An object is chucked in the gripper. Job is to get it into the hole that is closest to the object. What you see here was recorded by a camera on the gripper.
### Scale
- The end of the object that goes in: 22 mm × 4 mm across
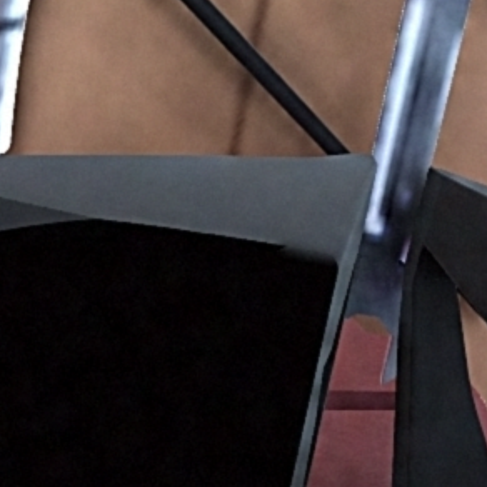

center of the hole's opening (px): [349, 400]
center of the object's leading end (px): [352, 377]
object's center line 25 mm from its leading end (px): [379, 259]
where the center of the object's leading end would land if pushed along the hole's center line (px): [345, 410]

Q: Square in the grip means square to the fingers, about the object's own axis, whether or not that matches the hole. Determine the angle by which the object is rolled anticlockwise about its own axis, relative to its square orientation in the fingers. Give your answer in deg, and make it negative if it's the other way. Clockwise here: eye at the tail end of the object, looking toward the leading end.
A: +1

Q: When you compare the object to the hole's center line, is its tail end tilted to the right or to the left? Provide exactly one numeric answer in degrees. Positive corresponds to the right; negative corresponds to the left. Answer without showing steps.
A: +1

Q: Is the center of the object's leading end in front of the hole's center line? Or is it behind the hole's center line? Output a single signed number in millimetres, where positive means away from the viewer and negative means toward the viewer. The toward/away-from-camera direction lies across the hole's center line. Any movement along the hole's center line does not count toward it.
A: -3

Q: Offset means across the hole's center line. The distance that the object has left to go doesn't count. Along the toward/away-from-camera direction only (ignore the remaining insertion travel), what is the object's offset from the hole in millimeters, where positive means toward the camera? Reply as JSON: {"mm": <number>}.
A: {"mm": 3}

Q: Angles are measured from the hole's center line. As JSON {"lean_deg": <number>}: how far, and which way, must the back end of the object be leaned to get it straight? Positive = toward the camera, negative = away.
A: {"lean_deg": -6}

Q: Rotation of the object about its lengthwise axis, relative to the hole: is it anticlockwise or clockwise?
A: clockwise

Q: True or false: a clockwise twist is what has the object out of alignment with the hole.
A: True
